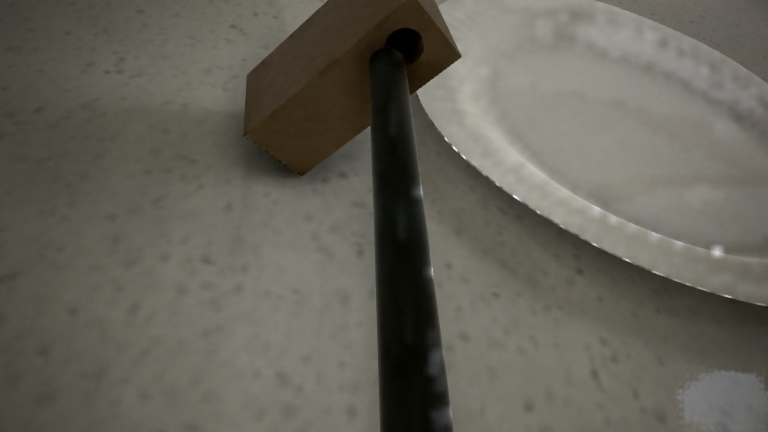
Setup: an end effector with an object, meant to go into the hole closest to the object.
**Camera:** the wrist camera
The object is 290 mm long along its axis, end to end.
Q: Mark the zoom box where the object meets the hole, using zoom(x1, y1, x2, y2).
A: zoom(290, 0, 460, 170)
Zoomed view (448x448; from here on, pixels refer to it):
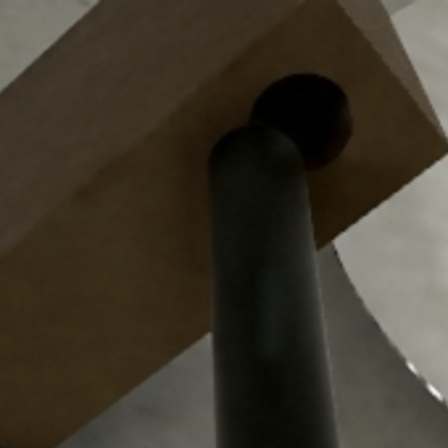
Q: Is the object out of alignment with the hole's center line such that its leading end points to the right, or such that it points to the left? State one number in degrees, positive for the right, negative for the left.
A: 6
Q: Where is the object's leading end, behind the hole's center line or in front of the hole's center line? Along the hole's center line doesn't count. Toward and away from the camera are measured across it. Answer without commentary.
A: Behind
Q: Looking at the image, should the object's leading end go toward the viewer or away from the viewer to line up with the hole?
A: Toward
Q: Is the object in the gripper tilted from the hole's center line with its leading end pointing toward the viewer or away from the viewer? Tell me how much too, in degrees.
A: Away, 5°
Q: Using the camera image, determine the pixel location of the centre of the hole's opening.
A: [301, 124]
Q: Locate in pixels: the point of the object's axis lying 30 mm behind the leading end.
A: [267, 346]
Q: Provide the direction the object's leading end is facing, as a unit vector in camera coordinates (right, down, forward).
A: [-0.03, -0.72, 0.69]
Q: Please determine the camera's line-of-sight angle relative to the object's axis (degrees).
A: 29°
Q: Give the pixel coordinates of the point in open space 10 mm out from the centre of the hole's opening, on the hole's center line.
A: [319, 178]
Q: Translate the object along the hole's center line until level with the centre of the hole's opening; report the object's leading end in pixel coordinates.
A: [251, 153]
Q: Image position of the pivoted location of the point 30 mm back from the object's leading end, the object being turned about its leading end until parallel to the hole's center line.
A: [309, 356]
